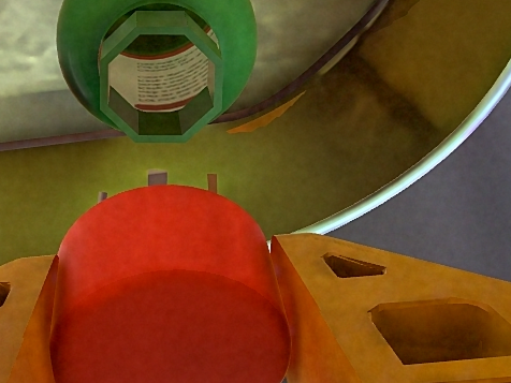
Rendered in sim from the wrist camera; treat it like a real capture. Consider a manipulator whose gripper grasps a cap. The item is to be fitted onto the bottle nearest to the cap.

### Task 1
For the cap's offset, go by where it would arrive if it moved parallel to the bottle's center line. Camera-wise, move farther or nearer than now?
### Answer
Nearer

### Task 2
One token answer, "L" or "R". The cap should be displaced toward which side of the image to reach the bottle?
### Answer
R

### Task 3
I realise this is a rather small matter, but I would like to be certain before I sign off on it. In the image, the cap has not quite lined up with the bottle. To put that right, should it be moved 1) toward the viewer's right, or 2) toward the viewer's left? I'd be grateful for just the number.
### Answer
1

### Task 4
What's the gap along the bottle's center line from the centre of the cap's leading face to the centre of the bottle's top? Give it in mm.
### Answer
34 mm

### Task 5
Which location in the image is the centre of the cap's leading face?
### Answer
(163, 267)

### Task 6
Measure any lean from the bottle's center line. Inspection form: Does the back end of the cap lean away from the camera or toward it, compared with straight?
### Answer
The back end leans 12° away from the camera.

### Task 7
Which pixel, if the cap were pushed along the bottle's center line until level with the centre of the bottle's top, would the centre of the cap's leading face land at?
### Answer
(154, 154)

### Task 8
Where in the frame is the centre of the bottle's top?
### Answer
(160, 86)

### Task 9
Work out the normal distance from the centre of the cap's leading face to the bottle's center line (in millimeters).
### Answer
13 mm
